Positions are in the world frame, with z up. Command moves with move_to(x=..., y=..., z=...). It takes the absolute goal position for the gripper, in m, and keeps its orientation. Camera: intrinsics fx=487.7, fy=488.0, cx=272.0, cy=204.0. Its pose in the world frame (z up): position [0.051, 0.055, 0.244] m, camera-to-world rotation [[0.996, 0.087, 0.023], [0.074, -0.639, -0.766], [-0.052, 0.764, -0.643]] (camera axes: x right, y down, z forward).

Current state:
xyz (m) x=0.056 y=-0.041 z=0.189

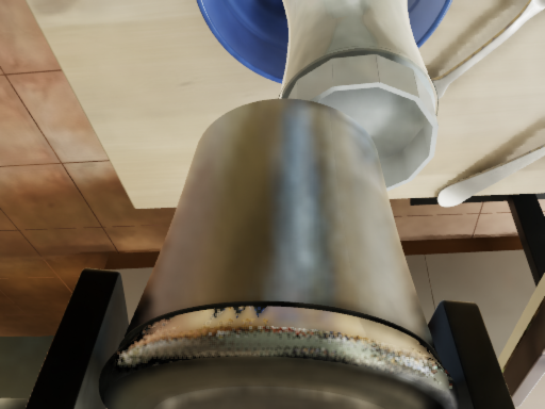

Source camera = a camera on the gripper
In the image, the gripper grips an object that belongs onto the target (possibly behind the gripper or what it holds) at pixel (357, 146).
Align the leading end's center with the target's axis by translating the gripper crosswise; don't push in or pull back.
move_to(x=0.076, y=-0.042, z=0.189)

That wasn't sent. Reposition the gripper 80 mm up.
move_to(x=0.056, y=-0.041, z=0.269)
